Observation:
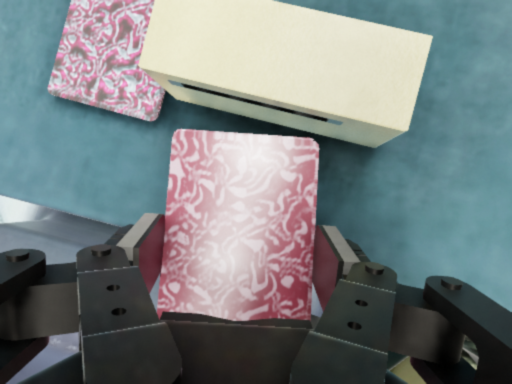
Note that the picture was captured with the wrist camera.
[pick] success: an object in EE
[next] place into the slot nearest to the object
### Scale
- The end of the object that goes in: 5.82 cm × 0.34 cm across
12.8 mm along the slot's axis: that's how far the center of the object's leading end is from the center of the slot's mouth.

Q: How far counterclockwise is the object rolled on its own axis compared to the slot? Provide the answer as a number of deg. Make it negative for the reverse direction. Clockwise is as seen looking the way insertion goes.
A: -6
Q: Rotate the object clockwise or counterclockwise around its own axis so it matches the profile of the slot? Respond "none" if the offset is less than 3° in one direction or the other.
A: counterclockwise
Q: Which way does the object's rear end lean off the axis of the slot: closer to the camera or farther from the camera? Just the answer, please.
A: closer
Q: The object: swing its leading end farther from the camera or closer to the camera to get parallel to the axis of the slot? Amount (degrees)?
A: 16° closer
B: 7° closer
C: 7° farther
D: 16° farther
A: B
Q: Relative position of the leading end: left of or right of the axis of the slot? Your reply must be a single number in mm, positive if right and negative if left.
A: 0
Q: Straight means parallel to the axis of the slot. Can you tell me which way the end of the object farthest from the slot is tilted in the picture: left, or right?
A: Right
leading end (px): (246, 132)
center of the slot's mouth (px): (253, 102)
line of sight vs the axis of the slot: 78°
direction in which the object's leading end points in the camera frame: [0.06, -0.99, 0.10]
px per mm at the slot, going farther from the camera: 0.5
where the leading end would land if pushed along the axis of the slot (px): (254, 101)
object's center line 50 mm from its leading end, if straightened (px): (214, 253)
